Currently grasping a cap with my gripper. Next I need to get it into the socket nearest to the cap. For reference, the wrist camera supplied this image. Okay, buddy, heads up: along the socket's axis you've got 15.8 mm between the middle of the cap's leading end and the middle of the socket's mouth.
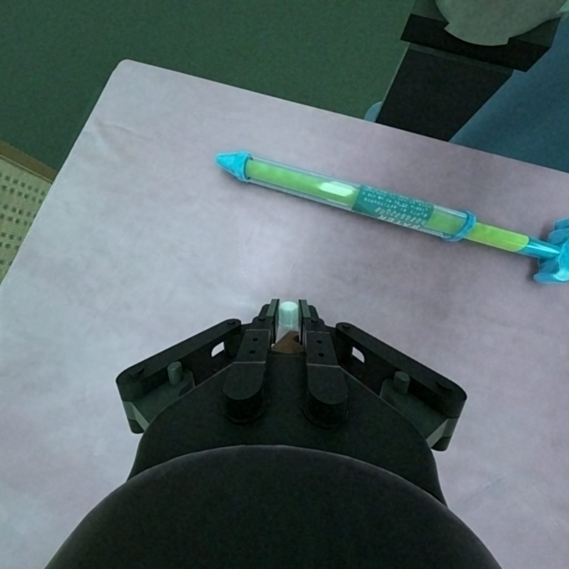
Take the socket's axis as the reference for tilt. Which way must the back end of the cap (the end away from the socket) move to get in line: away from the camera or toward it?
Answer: Away from the camera

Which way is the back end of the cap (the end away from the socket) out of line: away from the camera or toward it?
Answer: Toward it

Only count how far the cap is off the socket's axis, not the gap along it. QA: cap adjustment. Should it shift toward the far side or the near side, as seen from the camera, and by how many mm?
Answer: Far side, 3.3 mm

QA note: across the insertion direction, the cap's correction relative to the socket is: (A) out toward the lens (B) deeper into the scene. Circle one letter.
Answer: B

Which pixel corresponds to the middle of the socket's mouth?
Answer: [303, 338]

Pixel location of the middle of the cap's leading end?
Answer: [288, 322]

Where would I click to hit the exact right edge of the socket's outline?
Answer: [314, 338]

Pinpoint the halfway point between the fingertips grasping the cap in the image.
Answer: [288, 312]

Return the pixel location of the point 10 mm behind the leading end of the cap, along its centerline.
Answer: [288, 312]

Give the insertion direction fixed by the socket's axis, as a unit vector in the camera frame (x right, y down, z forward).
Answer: [0.05, 0.99, 0.11]

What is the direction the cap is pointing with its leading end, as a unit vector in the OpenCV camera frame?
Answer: [0.03, 0.93, 0.36]

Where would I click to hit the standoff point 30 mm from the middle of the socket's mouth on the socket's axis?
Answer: [302, 305]

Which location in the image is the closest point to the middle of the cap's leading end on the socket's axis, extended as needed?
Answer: [302, 321]

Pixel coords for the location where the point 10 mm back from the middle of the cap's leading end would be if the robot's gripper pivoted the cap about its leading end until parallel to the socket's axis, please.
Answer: [288, 311]

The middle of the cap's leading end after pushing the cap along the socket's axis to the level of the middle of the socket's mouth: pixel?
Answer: [289, 340]

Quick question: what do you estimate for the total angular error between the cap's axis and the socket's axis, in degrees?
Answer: 14.9
